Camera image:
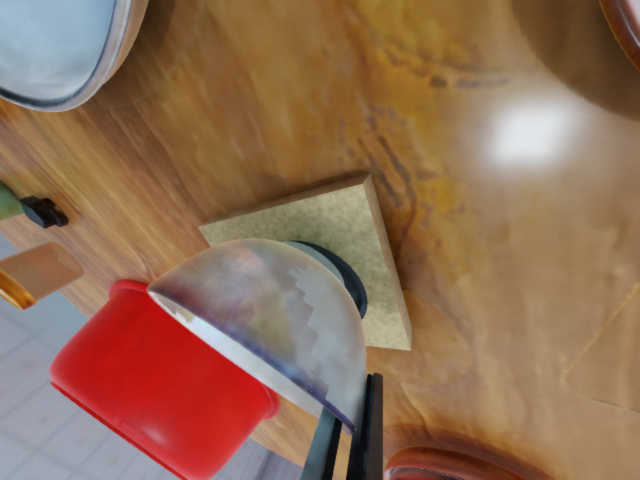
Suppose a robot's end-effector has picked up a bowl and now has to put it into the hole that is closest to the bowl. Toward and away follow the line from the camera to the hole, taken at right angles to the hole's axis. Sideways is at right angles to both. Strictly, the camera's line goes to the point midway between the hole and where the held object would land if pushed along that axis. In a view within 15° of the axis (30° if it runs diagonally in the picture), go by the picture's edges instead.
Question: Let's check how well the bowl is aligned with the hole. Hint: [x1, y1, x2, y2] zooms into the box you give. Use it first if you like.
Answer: [150, 100, 450, 400]
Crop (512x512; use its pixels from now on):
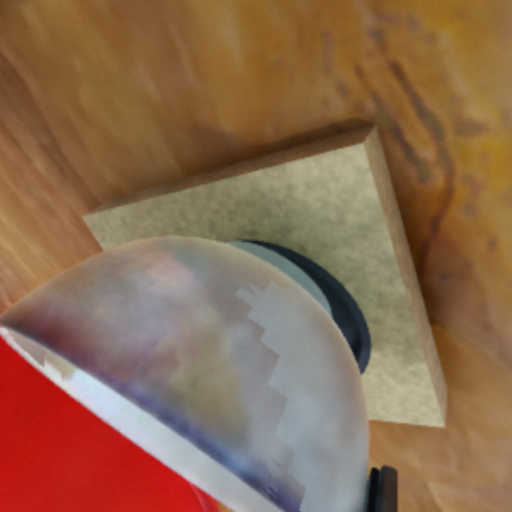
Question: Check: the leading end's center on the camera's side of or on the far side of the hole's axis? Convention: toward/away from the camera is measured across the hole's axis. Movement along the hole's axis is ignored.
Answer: Camera's side
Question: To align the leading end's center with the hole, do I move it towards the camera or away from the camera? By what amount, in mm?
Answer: 26.6 mm away
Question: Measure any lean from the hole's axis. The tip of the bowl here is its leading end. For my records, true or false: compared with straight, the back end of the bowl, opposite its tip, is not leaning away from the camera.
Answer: False
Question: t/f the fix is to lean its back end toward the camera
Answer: true
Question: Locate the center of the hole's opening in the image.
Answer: [272, 325]
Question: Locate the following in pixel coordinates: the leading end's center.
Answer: [269, 292]
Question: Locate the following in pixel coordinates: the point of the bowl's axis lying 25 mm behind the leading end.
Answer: [234, 344]
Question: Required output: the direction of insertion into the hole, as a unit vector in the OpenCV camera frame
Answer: [0.37, -0.51, 0.78]
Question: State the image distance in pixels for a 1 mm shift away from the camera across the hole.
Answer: 1.4
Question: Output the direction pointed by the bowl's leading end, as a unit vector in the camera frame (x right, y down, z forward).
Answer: [0.47, -0.65, 0.60]
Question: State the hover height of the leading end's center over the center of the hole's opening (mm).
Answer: 8.9
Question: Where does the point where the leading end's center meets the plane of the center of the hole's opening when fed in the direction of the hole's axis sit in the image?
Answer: [278, 279]
